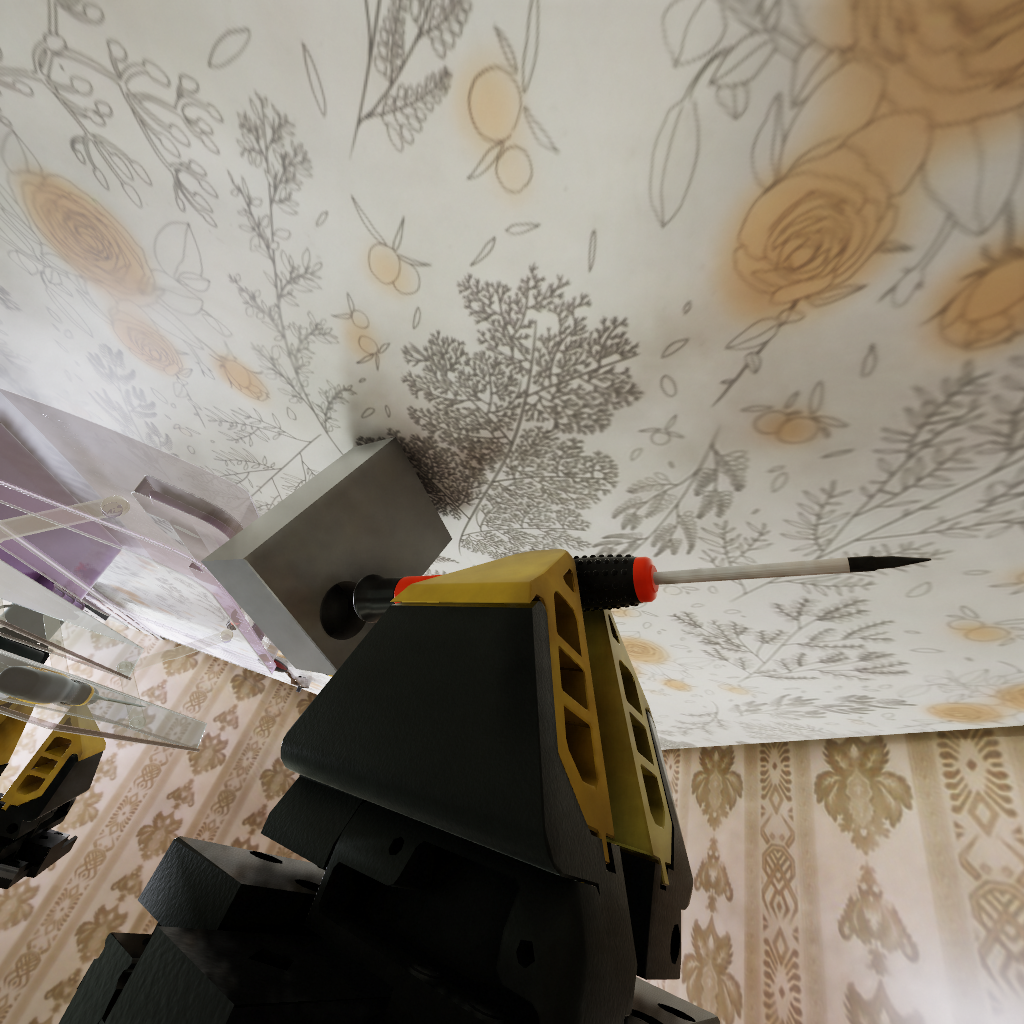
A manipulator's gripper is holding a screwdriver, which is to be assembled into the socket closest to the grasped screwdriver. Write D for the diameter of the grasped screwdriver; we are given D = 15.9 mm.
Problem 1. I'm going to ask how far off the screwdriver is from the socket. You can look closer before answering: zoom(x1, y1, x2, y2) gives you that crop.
zoom(270, 540, 410, 680)
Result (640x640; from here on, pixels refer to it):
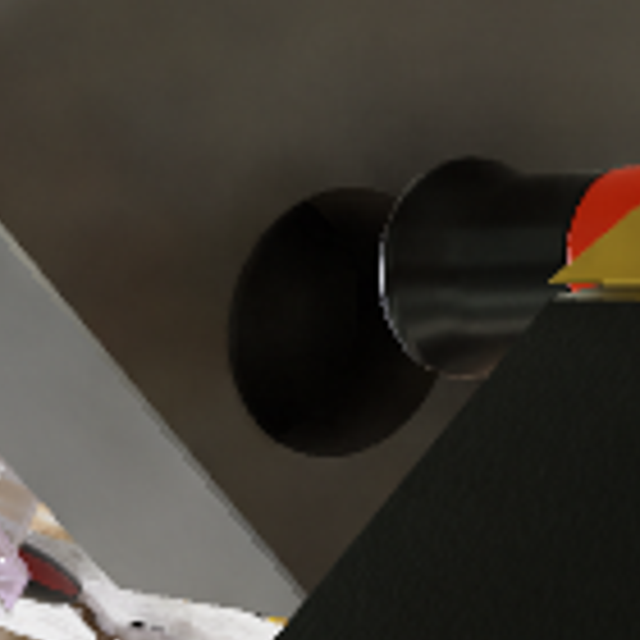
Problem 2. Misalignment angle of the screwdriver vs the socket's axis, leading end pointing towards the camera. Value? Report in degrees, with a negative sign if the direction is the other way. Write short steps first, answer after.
If it were straight, the screwdriver would be seen about 39° from end-on
It's seen about 42° from end-on
Its rear end leans 42 - 39 = 3° farther from the camera, so its leading end points closer to the camera
So: +3
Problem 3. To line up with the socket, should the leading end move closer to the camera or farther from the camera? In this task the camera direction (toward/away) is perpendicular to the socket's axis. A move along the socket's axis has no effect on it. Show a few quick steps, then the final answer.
Leading end at (455, 268), socket at (345, 320)
Gap along the axis ≈ 8.4 mm
Pushed straight in, it lands at (381, 265)
Its miss has a component of 29.5 px farther from the camera
Scale that way ≈ 11.25 px/mm
Offset = 29.5 / 11.25 = 2.6 mm
So: closer
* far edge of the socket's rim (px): (452, 323)
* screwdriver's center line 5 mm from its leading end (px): (504, 264)
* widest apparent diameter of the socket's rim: 273 px
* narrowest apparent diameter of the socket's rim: 220 px
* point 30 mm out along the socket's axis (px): (632, 335)
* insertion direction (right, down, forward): [-0.83, 0.08, 0.56]
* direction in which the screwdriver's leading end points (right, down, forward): [-0.85, 0.14, 0.50]
